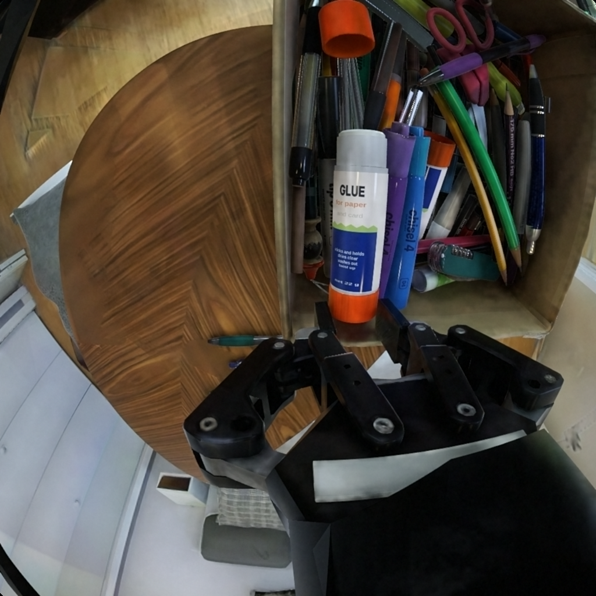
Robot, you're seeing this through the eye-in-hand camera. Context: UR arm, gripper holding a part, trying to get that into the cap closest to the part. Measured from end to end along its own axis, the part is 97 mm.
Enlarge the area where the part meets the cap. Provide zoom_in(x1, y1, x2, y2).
zoom_in(150, 0, 520, 370)
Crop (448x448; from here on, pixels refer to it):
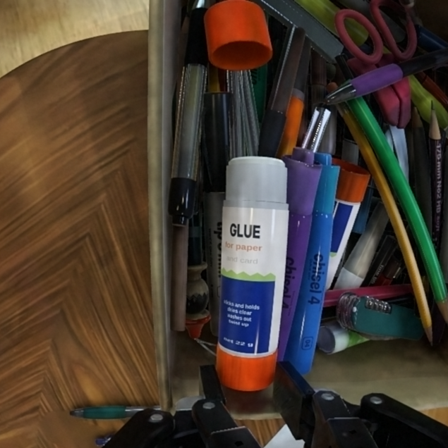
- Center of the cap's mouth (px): (240, 56)
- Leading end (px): (256, 160)
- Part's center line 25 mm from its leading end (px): (256, 220)
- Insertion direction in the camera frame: [-0.08, -0.96, -0.26]
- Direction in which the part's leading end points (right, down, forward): [-0.01, -0.92, -0.40]
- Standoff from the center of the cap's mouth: 52.0 mm
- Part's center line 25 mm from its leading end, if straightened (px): (262, 219)
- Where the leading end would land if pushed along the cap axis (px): (241, 56)

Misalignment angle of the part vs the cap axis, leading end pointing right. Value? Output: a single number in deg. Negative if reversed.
6

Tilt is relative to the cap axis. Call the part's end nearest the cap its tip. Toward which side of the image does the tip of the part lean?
Right

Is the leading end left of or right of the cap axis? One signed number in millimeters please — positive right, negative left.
0.1

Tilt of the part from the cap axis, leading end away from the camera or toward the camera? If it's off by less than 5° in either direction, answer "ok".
Toward

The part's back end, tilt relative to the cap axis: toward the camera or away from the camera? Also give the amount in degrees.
7° away
